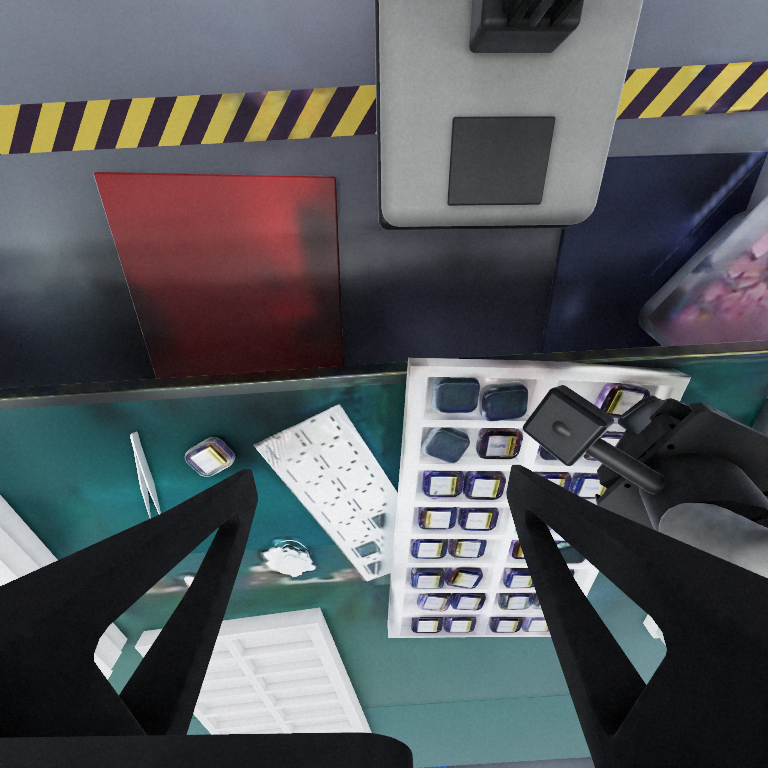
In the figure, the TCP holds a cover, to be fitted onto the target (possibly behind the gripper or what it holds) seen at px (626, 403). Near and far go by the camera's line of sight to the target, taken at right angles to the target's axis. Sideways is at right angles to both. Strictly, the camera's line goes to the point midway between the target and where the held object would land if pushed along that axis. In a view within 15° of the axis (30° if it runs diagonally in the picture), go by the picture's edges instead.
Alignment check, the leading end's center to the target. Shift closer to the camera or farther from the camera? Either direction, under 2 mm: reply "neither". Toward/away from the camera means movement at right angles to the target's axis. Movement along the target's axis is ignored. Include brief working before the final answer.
Leading end at (643, 415), target at (626, 403)
Gap along the axis ≈ 26.8 mm
Pushed straight on, it lands at (623, 402)
Its miss has a component of 2.7 px closer to the camera
Scale that way ≈ 0.8 px/mm
Offset = 2.7 / 0.8 = 3.4 mm
=> Farther
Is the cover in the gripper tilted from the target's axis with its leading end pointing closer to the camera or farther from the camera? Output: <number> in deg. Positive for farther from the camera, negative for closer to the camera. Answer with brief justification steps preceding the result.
If it were straight, the cover would be seen about 49° from end-on
It's seen about 60° from end-on
Its back end leans 60 - 49 = 11° farther from the camera, so its leading end points closer to the camera
=> -11
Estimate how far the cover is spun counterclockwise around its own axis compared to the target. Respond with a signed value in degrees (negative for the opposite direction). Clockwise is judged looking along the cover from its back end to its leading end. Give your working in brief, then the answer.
Across its leading end, its midline runs from (625, 429) to (662, 401)
Matched to the target, that would run from (631, 431) to (656, 399)
So it's rolled about 24° clockwise
=> -24
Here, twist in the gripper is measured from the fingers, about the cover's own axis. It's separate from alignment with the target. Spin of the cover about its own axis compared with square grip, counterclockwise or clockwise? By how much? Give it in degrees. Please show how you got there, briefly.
Across its leading end, its midline runs from (625, 429) to (662, 401)
Square in the fingers, that would run from (628, 430) to (658, 400)
So it's rolled about 16° clockwise
=> Clockwise, 16°
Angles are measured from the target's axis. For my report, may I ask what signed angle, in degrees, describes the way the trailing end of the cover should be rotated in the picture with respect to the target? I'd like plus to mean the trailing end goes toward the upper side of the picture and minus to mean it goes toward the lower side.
+5°
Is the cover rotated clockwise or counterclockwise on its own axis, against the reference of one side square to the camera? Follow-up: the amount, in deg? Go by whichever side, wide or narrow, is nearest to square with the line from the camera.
Counterclockwise, 1°
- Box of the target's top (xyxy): [606, 389, 645, 416]
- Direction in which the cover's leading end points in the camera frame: [-0.14, -0.57, 0.81]
